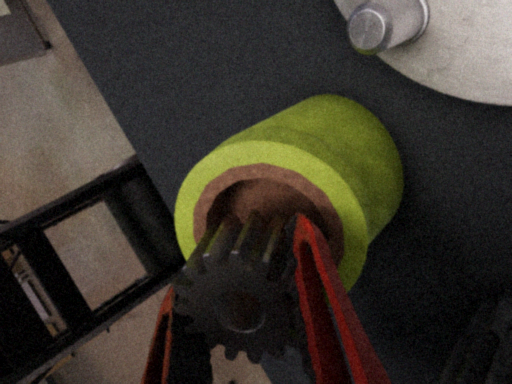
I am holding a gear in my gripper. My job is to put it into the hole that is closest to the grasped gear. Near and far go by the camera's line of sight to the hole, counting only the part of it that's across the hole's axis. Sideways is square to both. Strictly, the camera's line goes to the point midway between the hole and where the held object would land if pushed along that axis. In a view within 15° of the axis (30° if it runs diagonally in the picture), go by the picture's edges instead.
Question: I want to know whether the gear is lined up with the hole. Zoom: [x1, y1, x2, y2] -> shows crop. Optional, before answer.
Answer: [130, 74, 440, 384]
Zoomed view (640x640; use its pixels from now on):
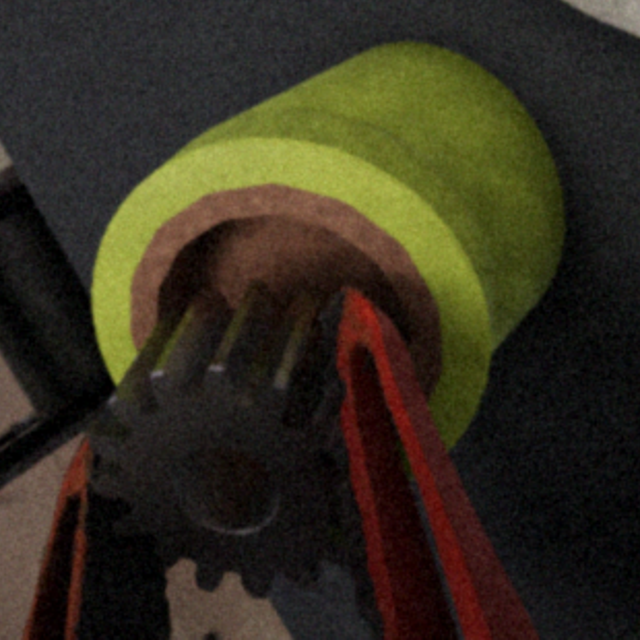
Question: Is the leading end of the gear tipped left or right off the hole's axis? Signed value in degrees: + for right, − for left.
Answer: -4
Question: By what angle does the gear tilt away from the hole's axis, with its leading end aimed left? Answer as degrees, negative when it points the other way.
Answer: 4
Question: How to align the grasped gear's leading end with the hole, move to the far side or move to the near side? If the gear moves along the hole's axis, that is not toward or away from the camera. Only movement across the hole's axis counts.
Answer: Near side
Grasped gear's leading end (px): (262, 389)
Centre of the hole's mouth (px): (279, 337)
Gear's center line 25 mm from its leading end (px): (225, 490)
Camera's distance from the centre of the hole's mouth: 14.6 cm
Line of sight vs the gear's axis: 37°
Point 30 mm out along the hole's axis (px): (224, 443)
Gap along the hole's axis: 1.6 mm
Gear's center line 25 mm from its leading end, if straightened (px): (216, 481)
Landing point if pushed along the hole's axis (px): (265, 384)
